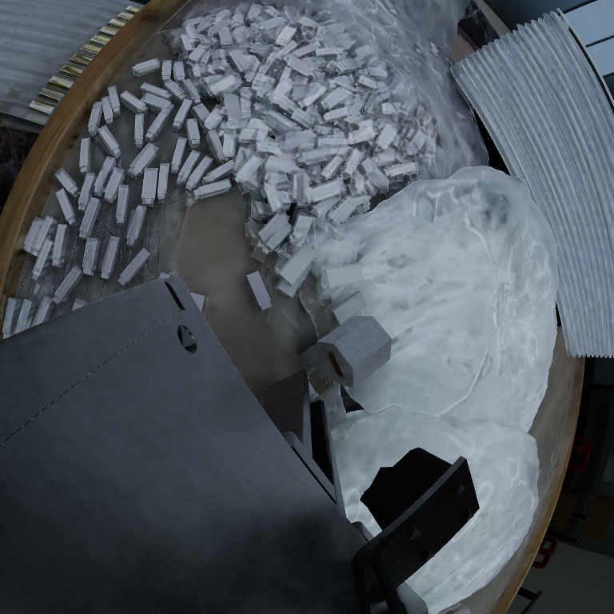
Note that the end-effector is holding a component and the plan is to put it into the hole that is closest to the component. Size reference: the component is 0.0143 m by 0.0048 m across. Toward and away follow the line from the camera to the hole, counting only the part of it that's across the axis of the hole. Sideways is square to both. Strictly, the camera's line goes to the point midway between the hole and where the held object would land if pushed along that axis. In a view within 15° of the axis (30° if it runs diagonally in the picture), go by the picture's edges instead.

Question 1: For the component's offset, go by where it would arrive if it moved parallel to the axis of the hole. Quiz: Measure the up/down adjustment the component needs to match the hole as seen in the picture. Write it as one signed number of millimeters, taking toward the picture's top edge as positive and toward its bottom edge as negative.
+1.9 mm

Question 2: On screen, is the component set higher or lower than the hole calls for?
lower

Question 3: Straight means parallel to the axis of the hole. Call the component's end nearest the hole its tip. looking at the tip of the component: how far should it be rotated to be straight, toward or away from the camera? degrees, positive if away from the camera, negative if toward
+4°

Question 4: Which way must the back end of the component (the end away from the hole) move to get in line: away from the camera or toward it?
Toward it

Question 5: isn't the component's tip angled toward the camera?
yes
